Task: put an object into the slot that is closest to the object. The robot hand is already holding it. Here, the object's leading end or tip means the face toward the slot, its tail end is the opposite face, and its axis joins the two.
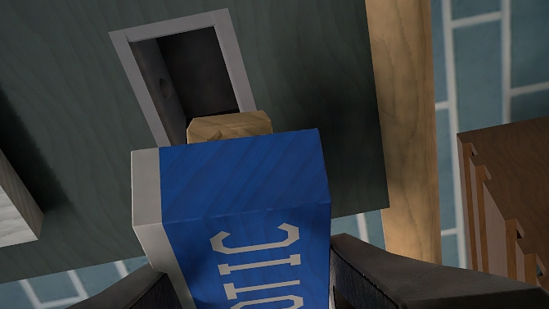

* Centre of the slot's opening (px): (198, 104)
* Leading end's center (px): (237, 160)
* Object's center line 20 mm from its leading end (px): (244, 233)
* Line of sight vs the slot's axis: 38 degrees
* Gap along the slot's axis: 18.5 mm
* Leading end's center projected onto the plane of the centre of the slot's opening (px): (233, 112)
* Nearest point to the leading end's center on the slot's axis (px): (198, 153)

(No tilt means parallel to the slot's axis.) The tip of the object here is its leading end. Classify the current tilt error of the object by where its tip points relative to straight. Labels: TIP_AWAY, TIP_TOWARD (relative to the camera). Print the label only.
TIP_TOWARD

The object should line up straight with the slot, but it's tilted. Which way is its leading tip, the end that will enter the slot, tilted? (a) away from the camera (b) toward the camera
b

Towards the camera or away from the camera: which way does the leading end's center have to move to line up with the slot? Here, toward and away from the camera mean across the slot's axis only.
Towards

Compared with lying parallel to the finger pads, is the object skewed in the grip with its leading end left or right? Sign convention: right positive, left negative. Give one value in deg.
0

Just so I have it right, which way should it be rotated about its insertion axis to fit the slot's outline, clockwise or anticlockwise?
Anticlockwise

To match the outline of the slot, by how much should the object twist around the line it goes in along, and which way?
Anticlockwise, 7°.

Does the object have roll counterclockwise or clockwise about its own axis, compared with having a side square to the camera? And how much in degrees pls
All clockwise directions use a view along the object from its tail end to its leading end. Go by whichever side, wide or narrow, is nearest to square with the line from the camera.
Counterclockwise, 3 degrees
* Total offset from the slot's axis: 9.4 mm
